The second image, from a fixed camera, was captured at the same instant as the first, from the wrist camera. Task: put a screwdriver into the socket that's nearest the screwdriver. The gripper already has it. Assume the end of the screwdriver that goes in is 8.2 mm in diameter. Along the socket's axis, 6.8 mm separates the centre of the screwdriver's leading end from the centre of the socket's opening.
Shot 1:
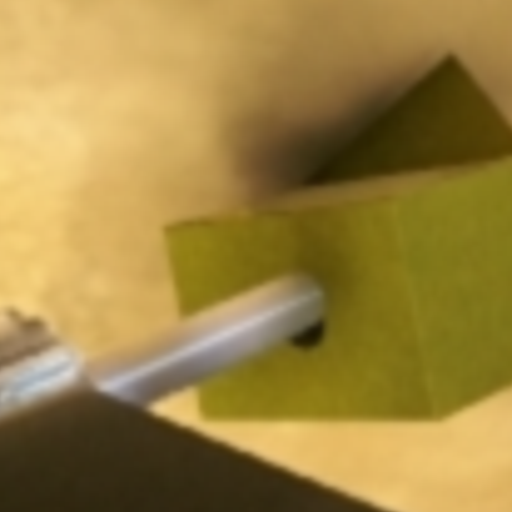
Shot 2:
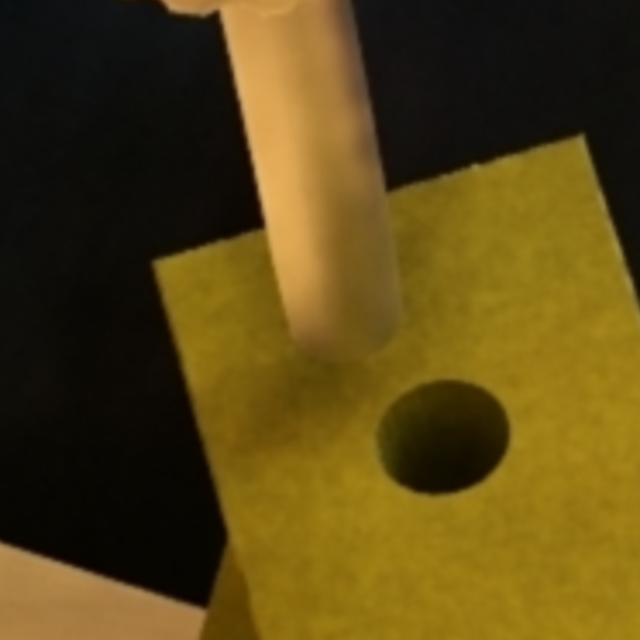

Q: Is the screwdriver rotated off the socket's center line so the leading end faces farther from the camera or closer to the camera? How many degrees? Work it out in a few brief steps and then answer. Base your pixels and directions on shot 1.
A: If it were straight, the screwdriver would be seen about 42° from end-on
It's seen about 41° from end-on
Its rear end leans 42 - 41 = 1° closer to the camera, so its leading end points farther from the camera
Answer: 1 deg farther
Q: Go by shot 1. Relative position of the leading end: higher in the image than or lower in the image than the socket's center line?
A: higher
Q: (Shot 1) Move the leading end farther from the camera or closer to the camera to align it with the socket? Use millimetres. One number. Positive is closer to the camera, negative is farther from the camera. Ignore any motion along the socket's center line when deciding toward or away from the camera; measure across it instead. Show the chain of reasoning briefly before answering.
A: Shot 1: leading end at (302, 299), socket at (300, 318)
Shot 2: leading end at (345, 316), socket at (442, 437)
Let g be the gap along the axis, d the offset away from shot 1's camera, and s the offset downward in shot 1
s ≈ -2.4 mm
In shot 1 it looks -1.2 mm out along the axis: 0.67 g + 0.74 d + 0.01 s = -1.2
In shot 2 it looks 9.6 mm out along the axis: 0.52 g - 0.83 d + 0.19 s = 9.6
Solving: g = 6.9 mm, d = -7.8 mm
Answer: -7.8
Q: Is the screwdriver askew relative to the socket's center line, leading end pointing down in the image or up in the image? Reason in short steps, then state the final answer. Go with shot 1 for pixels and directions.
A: Leading end at (302, 299)
30 mm back along its center line: (160, 364)
If it were straight, that would be at (153, 352)
The difference has a component of 13.9 px down in the image
At about 7.99 px/mm, that's 13.9 / 7.99 = 1.7 mm
Its rear end leans asin(1.7 / 30) = 3° that way, so its leading end points up in the image
Answer: up
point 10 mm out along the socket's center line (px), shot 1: (255, 334)
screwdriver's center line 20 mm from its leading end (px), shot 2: (313, 147)
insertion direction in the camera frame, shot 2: [0.16, 0.54, 0.83]
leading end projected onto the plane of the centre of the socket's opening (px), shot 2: (360, 367)
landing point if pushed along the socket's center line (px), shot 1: (333, 288)
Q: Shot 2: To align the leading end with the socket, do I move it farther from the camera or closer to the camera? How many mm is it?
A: 7.1 mm closer
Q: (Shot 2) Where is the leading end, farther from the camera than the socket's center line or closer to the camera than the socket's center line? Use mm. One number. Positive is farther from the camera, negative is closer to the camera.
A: 7.1
